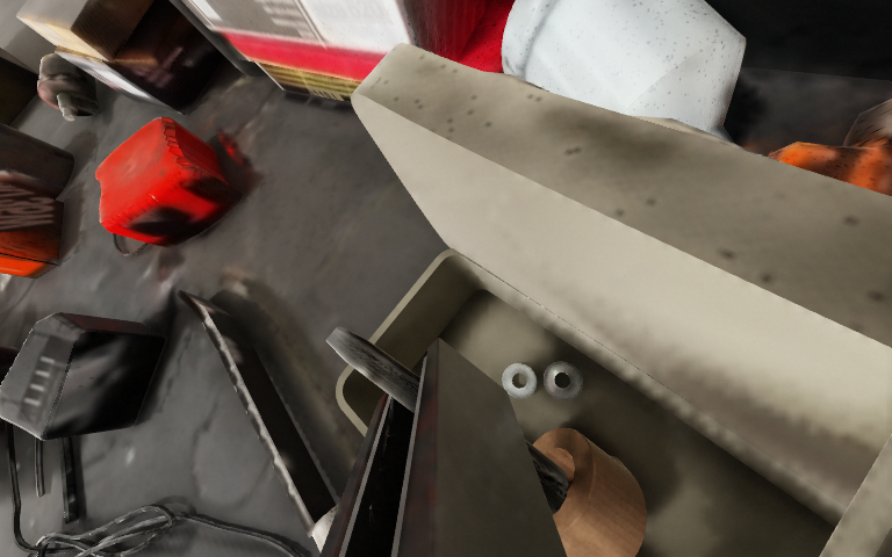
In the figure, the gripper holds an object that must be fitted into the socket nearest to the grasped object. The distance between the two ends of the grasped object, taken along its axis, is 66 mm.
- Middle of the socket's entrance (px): (550, 475)
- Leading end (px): (547, 490)
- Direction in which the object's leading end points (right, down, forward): [0.77, 0.62, 0.12]

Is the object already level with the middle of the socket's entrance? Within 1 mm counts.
No
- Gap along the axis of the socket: 0.81 cm
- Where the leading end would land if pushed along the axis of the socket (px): (570, 507)
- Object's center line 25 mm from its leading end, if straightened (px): (472, 435)

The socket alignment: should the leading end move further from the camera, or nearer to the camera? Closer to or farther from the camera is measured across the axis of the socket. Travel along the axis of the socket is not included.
Further

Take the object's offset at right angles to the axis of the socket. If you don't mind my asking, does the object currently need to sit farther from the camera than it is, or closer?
farther
